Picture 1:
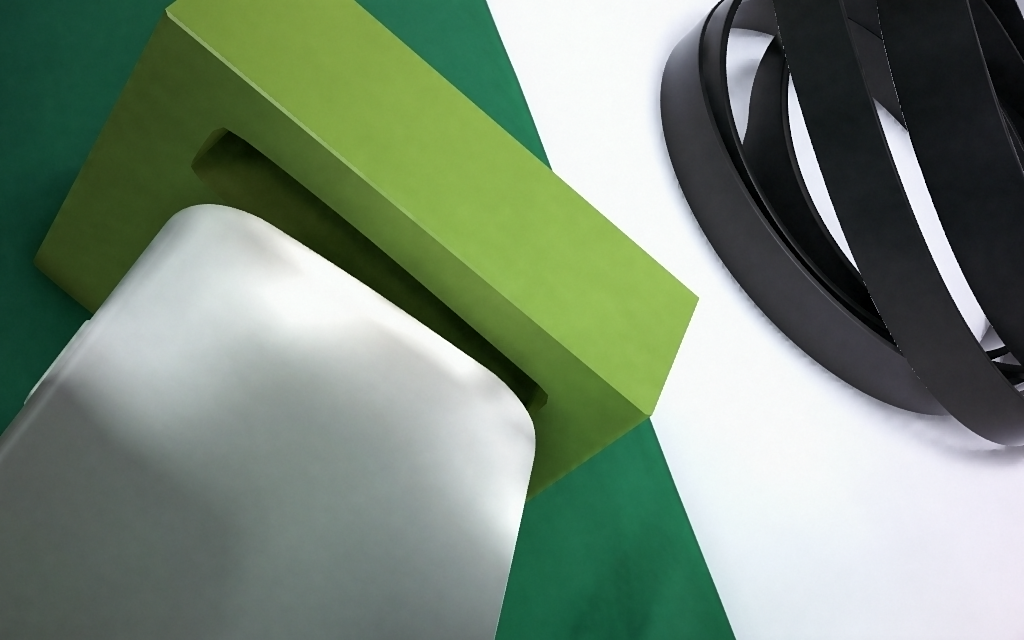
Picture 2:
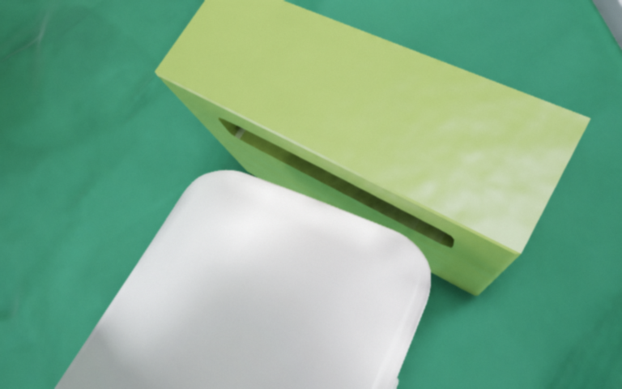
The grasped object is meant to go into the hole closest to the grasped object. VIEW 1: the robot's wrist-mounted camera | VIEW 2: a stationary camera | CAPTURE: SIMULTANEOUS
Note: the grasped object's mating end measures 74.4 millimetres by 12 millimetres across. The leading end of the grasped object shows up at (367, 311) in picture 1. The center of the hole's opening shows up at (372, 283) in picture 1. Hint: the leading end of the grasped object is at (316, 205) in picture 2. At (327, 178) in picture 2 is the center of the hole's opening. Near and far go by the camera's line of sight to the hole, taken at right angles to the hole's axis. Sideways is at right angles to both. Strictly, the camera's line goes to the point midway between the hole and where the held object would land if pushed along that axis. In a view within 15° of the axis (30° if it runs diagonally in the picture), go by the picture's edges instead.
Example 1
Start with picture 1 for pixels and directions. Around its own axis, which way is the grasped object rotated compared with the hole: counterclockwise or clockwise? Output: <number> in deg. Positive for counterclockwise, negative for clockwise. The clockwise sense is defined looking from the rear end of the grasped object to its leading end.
2

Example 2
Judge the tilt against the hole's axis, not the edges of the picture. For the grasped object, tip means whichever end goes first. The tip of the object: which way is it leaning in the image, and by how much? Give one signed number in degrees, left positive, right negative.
8°

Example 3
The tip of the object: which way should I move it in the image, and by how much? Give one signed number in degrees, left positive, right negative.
-8°

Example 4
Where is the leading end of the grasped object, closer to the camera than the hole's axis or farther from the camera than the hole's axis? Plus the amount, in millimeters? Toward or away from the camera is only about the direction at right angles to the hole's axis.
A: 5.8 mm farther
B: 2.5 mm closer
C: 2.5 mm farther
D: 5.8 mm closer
B

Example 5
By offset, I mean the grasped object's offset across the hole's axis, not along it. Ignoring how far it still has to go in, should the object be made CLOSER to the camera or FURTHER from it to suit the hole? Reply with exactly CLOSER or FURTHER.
FURTHER

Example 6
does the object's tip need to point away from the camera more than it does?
no

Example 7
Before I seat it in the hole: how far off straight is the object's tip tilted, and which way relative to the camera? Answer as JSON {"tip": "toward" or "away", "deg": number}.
{"tip": "away", "deg": 10}

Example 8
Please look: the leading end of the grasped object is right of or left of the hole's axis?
right

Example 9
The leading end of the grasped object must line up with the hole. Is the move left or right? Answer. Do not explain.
left

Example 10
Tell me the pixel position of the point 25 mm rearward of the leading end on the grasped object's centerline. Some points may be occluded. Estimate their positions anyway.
(329, 399)

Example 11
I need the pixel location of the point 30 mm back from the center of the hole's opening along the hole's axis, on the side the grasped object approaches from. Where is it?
(295, 387)

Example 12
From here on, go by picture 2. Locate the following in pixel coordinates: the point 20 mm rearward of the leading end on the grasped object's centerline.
(283, 267)

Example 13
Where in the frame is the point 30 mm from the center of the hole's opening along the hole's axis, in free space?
(273, 268)

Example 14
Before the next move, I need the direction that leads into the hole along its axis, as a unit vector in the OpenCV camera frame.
[0.51, -0.84, 0.16]

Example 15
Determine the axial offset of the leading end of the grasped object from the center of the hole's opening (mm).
8.8

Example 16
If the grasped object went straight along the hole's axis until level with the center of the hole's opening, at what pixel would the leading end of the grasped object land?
(332, 178)

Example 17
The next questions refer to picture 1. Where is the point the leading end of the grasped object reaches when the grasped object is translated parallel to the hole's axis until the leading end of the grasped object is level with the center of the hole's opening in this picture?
(388, 283)

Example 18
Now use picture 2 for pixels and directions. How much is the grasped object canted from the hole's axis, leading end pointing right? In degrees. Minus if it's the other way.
-3
